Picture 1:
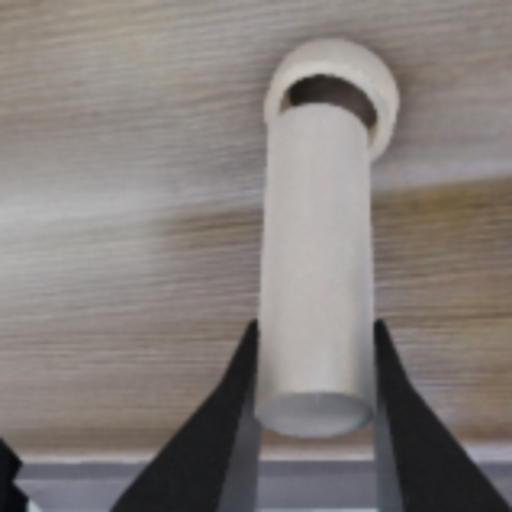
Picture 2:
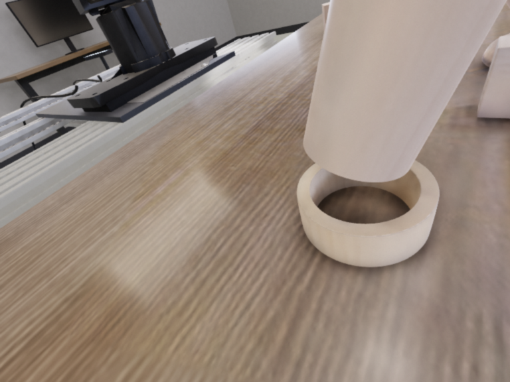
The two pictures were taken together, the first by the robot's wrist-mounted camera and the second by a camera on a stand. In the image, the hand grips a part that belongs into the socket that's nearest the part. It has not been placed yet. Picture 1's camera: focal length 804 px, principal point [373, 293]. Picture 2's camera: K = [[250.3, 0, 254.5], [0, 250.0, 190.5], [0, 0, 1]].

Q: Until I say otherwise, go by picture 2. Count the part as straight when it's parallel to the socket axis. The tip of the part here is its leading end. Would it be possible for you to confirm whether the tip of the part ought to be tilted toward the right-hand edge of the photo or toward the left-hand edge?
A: It ought to be tilted toward the right-hand edge.
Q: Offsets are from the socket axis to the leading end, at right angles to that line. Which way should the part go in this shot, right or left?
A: It should go right.
